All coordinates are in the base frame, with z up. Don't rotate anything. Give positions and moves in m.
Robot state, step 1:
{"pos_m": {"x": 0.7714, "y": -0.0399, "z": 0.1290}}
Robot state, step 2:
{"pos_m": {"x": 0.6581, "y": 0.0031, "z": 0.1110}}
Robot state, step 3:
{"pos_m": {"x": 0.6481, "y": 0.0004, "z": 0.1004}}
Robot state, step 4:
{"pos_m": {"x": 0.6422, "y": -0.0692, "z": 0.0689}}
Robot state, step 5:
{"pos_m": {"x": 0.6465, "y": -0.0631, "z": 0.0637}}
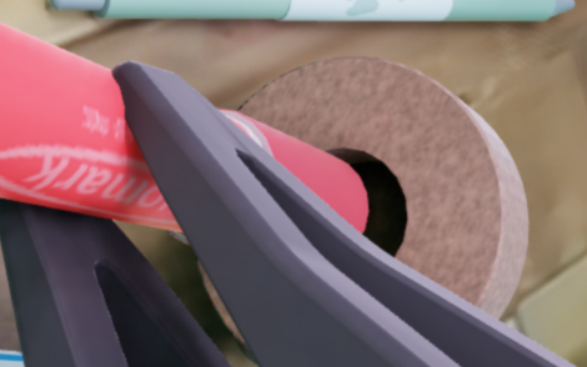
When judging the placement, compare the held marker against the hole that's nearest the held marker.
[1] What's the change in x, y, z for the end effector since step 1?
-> {"x": -0.1249, "y": -0.0232, "z": -0.0653}
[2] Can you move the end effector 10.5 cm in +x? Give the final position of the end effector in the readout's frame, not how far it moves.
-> {"x": 0.7515, "y": -0.0631, "z": 0.0637}
